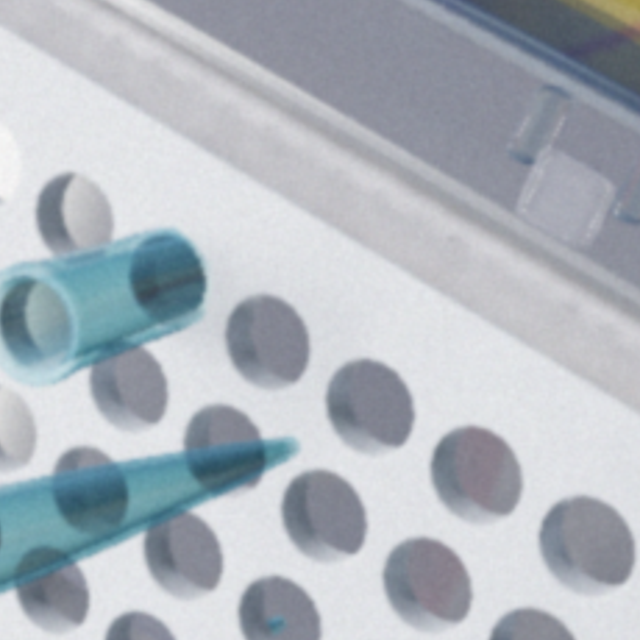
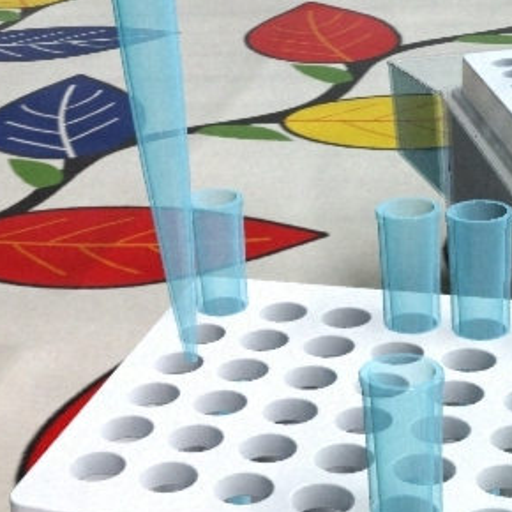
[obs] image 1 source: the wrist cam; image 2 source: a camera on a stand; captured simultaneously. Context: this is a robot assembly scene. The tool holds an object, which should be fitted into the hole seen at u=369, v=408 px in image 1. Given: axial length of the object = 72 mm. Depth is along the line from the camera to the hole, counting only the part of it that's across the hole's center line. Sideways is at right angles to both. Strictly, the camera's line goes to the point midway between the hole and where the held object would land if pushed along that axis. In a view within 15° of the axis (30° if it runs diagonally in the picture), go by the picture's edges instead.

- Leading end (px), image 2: [191, 359]
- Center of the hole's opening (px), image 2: [242, 487]
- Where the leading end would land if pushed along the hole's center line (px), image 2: [203, 499]
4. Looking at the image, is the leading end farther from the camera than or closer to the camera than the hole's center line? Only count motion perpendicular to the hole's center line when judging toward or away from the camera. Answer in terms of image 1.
Closer
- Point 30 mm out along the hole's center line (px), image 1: [157, 495]
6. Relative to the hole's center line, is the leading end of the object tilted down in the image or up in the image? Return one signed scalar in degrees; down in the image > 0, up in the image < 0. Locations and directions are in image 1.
2.5
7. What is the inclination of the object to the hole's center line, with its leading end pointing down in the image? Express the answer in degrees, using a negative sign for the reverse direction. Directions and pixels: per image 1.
2.5
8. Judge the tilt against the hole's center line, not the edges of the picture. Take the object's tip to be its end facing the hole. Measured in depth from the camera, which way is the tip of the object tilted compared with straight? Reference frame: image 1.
Away from the camera
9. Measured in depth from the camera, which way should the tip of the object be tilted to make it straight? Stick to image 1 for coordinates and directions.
Toward the camera
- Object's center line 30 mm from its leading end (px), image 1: [64, 518]
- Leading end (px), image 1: [291, 446]
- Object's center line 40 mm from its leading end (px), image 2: [150, 54]
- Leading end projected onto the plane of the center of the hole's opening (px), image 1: [427, 390]
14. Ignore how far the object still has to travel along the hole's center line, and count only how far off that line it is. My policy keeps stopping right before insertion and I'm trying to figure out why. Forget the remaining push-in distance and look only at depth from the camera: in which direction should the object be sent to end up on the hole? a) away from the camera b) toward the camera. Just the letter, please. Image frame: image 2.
a
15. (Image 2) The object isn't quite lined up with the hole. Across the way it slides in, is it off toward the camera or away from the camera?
toward
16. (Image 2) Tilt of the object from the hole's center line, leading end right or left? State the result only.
Right
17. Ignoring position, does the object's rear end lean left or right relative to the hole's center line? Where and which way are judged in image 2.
Left
